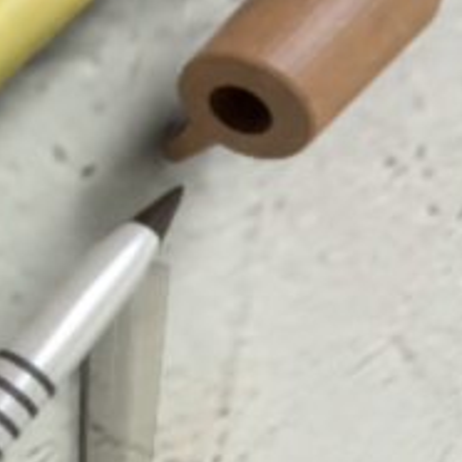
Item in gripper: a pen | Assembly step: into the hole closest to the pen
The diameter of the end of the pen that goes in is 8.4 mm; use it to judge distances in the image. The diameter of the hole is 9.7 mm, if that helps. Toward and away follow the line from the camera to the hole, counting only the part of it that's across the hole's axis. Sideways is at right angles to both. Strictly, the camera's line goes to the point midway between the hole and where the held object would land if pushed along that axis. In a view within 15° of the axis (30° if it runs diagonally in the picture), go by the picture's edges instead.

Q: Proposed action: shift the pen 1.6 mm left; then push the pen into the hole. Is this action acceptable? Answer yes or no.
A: No. Swing the pen's tail end 3° left and 11° away from the camera, pivoting on its leading end. Then make that move, and push it straight in.
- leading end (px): (182, 186)
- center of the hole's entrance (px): (239, 110)
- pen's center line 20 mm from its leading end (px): (96, 288)
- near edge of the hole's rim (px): (254, 94)
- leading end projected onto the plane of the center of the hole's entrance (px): (248, 117)
